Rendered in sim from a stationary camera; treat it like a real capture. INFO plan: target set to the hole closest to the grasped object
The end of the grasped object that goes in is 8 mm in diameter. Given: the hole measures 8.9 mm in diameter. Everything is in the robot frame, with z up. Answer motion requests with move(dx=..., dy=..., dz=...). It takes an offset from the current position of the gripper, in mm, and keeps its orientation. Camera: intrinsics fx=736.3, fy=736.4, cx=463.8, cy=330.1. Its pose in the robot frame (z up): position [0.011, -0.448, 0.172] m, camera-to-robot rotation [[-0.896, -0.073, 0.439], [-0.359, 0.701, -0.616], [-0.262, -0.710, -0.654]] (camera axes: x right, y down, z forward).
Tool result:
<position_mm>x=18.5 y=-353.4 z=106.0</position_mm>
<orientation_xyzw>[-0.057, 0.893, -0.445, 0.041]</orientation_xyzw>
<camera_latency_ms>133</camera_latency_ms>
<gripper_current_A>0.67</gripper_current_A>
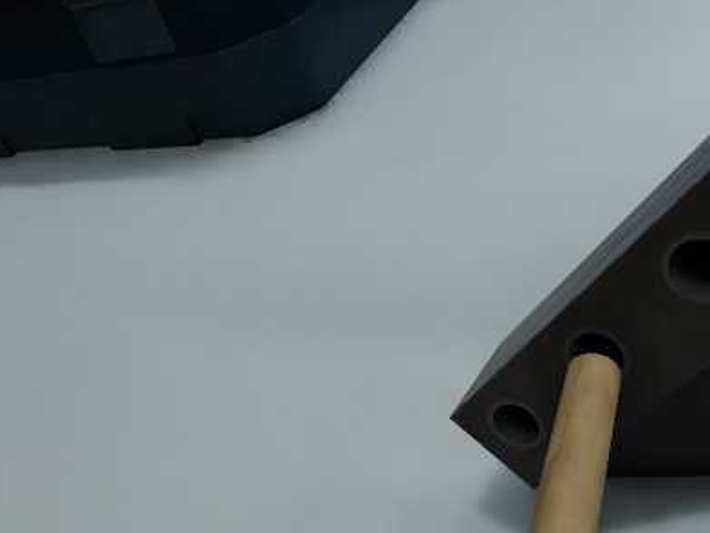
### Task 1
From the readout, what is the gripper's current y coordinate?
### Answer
-353.4
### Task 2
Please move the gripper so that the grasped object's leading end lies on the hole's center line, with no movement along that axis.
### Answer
move(dx=1.3, dy=0.3, dz=-1.2)
